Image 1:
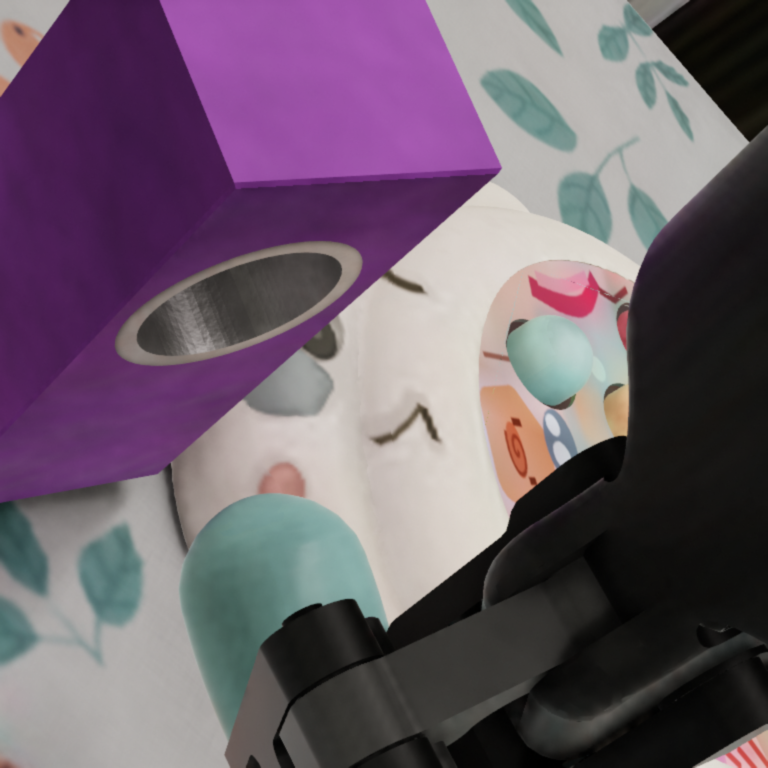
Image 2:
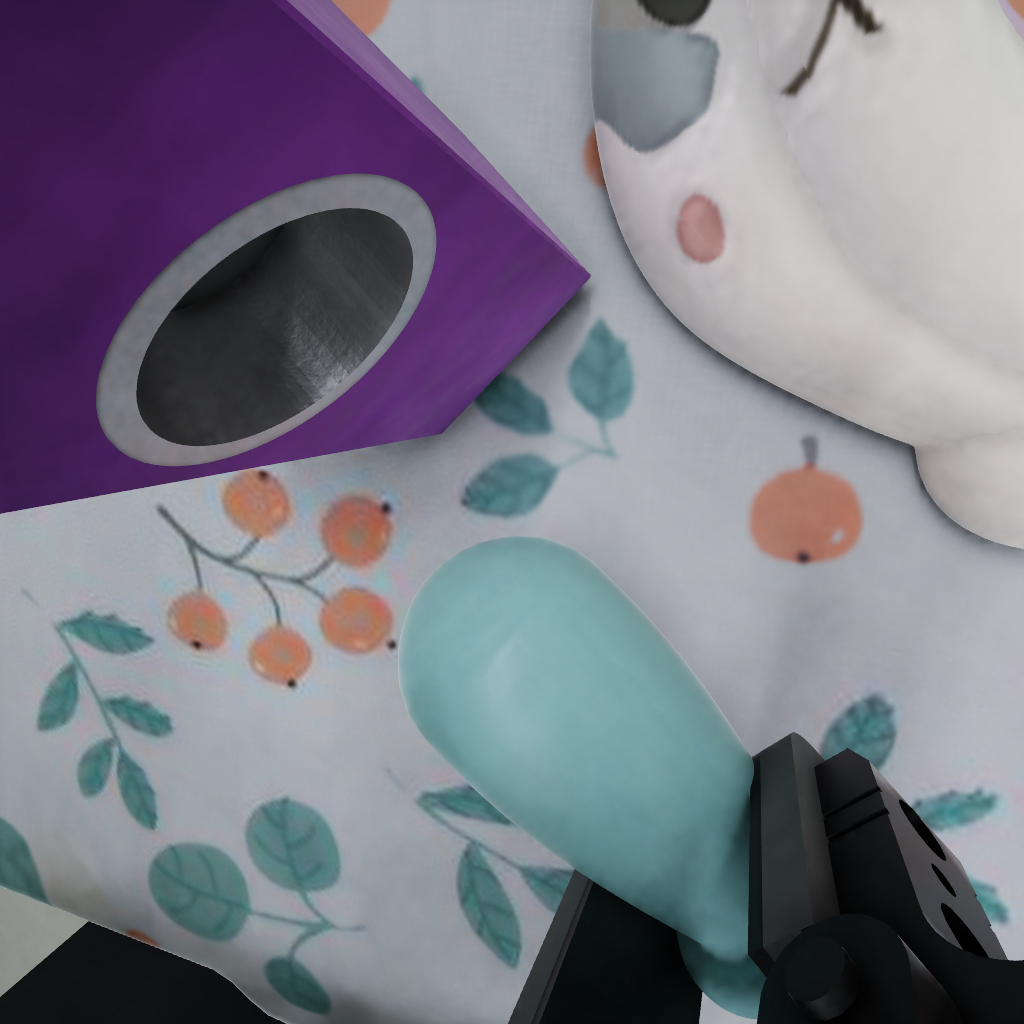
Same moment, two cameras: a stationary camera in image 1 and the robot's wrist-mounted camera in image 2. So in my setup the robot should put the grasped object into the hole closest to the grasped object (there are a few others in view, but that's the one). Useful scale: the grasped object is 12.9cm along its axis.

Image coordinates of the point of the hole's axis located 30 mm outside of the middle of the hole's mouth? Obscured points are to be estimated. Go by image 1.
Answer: (302, 459)
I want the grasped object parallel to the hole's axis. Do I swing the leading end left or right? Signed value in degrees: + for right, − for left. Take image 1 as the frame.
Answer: -4
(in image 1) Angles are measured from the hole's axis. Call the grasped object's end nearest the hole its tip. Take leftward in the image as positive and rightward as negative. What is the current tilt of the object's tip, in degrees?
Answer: -4°
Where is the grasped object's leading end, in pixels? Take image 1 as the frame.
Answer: (247, 497)
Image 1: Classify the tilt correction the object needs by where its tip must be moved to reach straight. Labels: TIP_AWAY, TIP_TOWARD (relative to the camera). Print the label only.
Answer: TIP_AWAY
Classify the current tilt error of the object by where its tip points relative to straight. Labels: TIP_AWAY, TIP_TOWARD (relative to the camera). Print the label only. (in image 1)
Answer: TIP_TOWARD
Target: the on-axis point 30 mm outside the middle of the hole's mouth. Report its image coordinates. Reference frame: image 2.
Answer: (445, 521)
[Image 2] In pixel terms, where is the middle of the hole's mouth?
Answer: (291, 341)
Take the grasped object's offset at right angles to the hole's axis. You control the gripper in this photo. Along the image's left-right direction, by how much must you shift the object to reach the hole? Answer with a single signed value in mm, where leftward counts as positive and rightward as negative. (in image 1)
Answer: -11 mm
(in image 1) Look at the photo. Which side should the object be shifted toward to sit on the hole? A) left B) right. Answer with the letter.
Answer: B
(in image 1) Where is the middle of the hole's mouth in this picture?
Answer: (240, 305)
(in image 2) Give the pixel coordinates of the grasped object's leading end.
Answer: (434, 570)
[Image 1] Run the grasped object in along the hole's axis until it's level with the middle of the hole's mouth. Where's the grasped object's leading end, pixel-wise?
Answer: (180, 327)
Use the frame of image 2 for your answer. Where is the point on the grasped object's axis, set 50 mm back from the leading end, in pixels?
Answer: (681, 817)
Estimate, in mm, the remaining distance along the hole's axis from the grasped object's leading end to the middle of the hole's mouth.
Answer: 33 mm
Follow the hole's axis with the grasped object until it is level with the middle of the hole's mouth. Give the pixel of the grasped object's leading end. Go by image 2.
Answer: (284, 393)
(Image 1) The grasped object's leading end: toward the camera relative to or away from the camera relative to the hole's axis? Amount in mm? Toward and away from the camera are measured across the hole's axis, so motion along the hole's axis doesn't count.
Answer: toward, 1 mm
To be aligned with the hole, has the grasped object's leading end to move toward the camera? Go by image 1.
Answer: no
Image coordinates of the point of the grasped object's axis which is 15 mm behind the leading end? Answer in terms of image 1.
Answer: (274, 582)
